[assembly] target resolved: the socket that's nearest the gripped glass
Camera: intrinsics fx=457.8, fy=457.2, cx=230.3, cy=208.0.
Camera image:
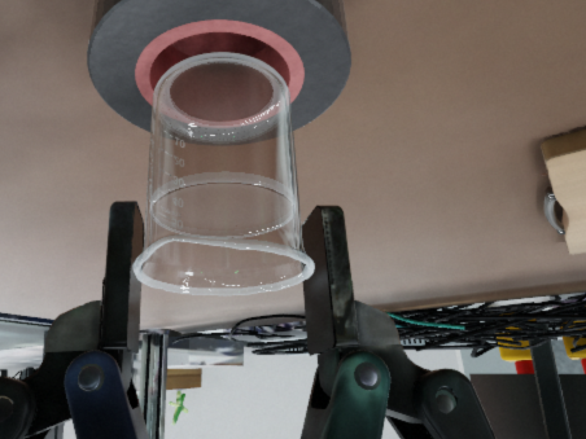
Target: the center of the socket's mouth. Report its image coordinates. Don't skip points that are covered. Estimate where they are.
[220, 82]
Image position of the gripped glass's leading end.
[221, 92]
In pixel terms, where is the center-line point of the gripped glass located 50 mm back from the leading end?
[223, 239]
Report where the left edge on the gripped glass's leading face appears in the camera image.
[159, 92]
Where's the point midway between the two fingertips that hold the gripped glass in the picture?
[220, 206]
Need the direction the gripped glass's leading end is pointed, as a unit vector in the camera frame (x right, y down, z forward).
[-0.02, -0.92, 0.40]
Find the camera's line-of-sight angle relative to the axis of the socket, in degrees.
53 deg
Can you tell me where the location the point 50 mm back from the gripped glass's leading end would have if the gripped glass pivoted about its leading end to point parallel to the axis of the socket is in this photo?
[222, 240]
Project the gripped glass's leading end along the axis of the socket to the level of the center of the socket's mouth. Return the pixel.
[221, 86]
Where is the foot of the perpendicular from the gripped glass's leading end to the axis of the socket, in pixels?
[220, 88]
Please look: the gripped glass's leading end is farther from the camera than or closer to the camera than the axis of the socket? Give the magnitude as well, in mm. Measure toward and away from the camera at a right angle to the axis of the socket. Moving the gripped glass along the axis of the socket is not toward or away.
farther, 2 mm
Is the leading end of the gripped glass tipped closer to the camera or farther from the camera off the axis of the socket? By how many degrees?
farther, 1 deg
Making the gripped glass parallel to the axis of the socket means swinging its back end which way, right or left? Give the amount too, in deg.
0 deg
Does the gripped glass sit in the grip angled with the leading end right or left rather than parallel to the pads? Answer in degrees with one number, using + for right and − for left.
1
